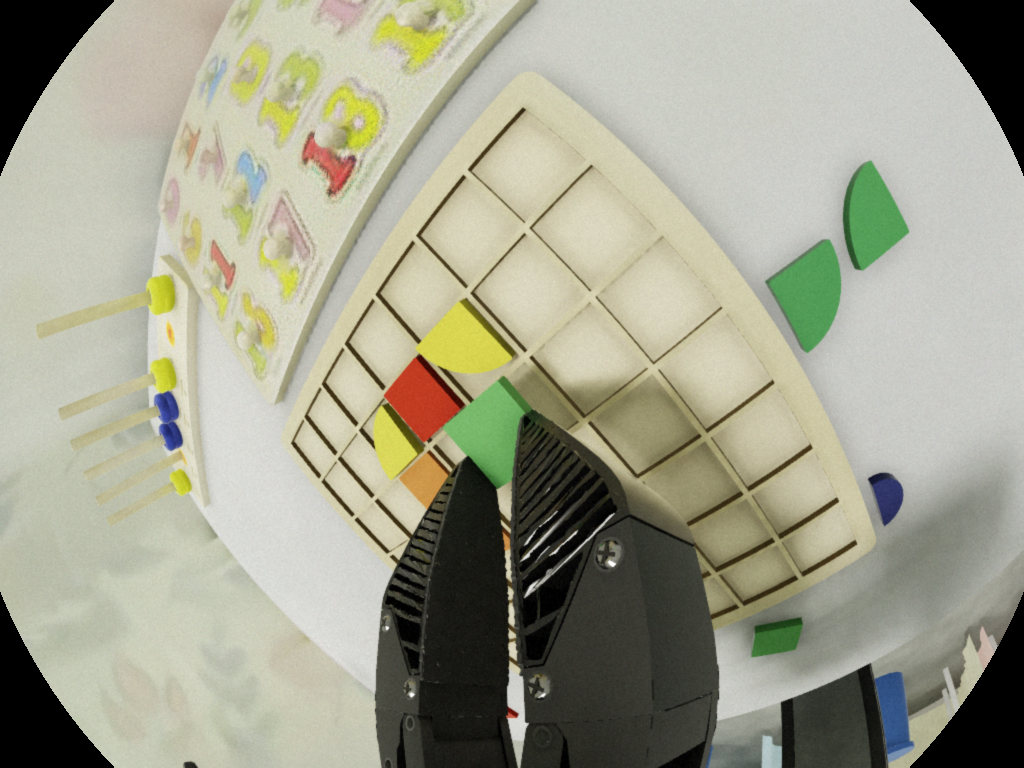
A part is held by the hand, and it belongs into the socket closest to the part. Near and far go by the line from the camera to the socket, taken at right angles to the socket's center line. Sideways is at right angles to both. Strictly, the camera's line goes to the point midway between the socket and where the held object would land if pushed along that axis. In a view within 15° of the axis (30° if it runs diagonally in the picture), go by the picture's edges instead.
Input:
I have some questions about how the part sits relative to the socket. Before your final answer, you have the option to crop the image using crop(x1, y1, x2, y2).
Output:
crop(410, 300, 610, 500)
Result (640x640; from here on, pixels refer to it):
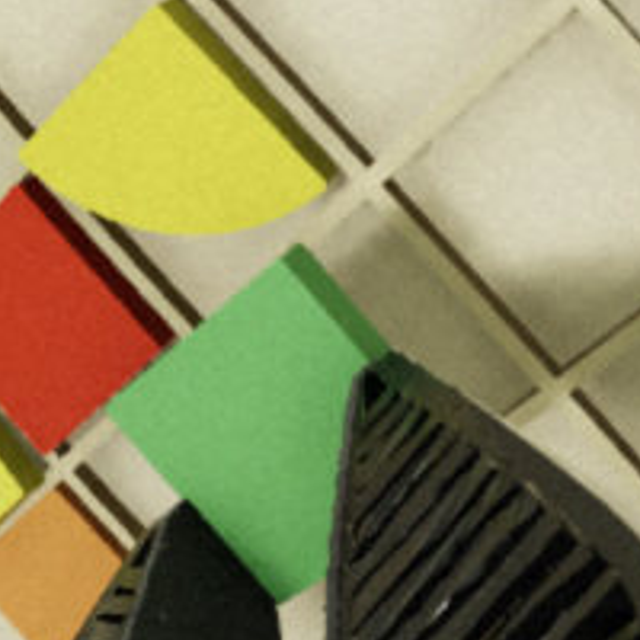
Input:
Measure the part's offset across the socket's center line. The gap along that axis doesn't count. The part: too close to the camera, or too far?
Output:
Too close
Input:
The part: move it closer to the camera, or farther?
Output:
Farther
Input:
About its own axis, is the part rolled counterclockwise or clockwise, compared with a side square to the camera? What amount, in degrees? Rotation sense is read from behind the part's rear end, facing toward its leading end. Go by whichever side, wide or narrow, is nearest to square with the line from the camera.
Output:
11° clockwise
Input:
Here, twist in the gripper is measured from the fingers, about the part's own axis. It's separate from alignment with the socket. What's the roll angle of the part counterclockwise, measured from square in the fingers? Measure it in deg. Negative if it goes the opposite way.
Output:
0
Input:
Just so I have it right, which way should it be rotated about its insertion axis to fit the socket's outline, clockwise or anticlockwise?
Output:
Anticlockwise
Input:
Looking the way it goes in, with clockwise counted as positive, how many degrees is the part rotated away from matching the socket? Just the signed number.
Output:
+2
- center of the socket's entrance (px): [367, 367]
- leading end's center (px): [297, 423]
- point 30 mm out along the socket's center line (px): [259, 500]
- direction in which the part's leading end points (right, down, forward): [0.34, -0.33, 0.88]
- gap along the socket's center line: 20.2 mm
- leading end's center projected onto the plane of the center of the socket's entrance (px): [365, 341]
